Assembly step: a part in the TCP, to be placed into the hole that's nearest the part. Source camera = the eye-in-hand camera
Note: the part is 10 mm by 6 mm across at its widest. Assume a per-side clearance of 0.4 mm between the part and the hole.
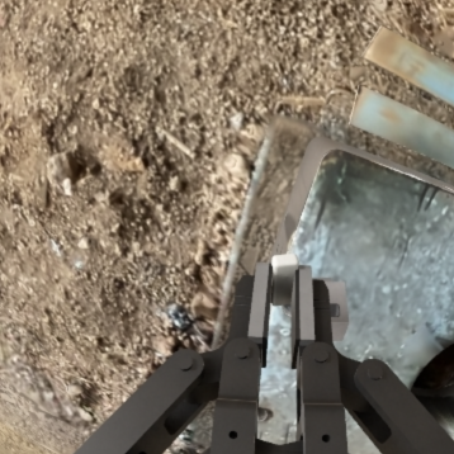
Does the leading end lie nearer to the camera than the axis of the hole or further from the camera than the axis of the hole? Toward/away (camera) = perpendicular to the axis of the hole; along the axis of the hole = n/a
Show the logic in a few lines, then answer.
Leading end at (281, 301), hole at (327, 310)
Gap along the axis ≈ 11.9 mm
Pushed straight in, it lands at (280, 314)
Its miss has a component of 12.0 px nearer to the camera
Scale that way ≈ 1.84 px/mm
Offset = 12.0 / 1.84 = 6.5 mm
Answer: Nearer

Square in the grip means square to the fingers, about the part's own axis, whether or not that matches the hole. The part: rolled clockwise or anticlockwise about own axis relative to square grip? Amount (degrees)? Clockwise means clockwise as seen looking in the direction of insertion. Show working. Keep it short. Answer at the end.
Across its leading end, its midline runs from (270, 302) to (292, 299)
Square in the fingers, that would run from (270, 300) to (293, 301)
So it's rolled about 14° anticlockwise
Answer: Anticlockwise, 14°

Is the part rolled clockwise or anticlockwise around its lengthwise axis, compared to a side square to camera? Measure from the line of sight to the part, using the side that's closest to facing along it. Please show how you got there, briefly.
Across its leading end, its midline runs from (270, 302) to (292, 299)
Square to the camera, that would run from (270, 300) to (293, 302)
So it's rolled about 17° anticlockwise
Answer: Anticlockwise

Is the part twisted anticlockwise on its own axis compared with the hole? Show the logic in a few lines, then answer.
Across its leading end, its midline runs from (270, 302) to (292, 299)
Matched to the hole, that would run from (270, 300) to (293, 301)
So it's rolled about 12° anticlockwise
Answer: Yes

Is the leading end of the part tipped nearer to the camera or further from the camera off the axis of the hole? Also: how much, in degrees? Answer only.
Nearer, 5°

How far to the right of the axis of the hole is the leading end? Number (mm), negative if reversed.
-21.2

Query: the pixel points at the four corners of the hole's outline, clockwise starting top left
(315, 303), (338, 303), (339, 316), (316, 316)

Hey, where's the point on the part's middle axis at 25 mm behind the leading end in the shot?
(285, 263)

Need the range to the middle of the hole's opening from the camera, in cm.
19.0 cm

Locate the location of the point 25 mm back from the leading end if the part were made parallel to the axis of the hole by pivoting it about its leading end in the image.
(284, 267)

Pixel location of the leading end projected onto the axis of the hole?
(331, 296)
